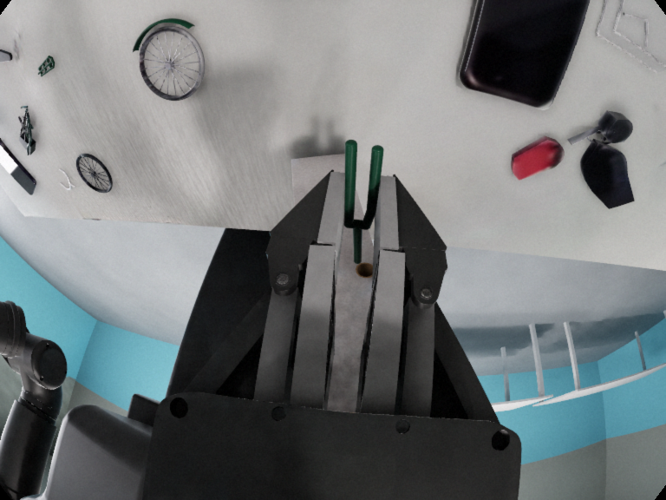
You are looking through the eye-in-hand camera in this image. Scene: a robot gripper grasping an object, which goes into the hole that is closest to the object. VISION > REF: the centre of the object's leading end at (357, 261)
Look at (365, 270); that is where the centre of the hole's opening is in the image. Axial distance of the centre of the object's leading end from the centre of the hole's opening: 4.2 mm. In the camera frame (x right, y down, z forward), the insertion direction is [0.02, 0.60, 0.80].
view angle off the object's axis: 35°
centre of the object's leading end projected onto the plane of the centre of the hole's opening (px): (357, 265)
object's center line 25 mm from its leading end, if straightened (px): (360, 232)

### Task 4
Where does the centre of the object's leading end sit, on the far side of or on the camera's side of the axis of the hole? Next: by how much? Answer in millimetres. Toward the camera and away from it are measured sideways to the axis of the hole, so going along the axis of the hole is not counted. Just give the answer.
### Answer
2 mm to the far side

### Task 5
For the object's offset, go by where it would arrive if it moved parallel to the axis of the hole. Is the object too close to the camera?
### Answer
No.

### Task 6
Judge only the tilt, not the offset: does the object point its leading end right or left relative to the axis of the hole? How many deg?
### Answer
1° right

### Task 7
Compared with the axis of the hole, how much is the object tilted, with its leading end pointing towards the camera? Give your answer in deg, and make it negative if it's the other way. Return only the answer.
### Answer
0
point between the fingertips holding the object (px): (361, 200)
